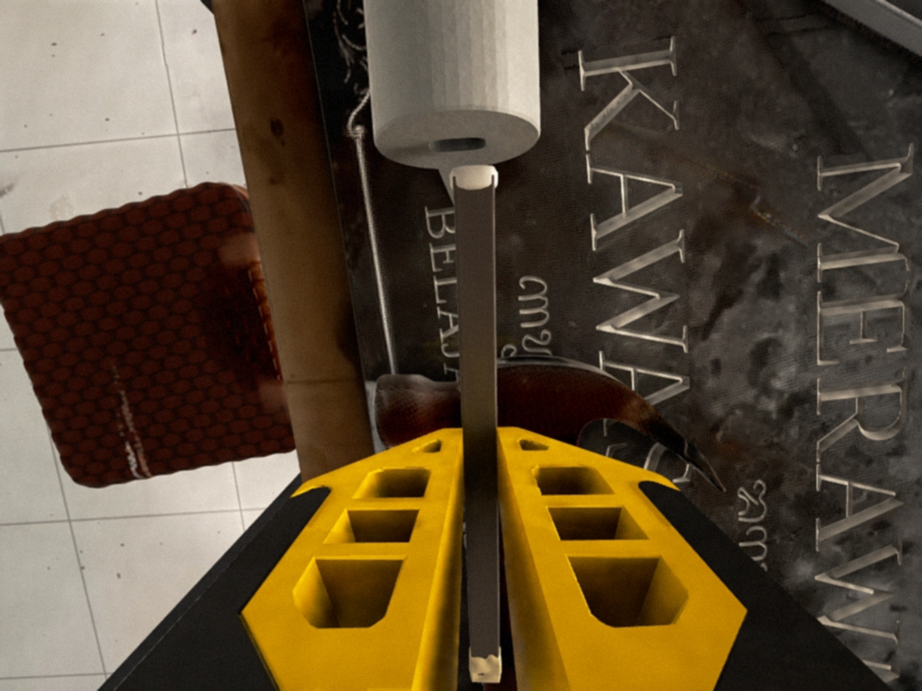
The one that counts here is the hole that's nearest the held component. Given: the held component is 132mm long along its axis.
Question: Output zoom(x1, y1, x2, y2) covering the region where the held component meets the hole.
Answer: zoom(350, 60, 640, 350)
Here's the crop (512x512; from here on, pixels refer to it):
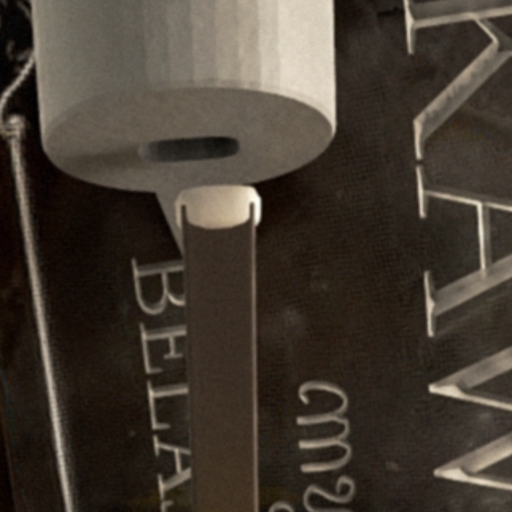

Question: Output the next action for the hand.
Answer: Tilt the held component's back end 6 degrees towards the camera, pivoting on its leading end. Move the held component 3.0 mm left and 1.7 mm away from the camera. Then slide it straight in.
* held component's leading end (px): [217, 187]
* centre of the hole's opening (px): [189, 149]
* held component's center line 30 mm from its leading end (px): [223, 454]
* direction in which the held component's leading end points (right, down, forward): [-0.03, -0.97, -0.24]
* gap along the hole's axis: 4.7 mm
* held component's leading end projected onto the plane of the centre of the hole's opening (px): [215, 142]
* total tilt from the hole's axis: 6 degrees
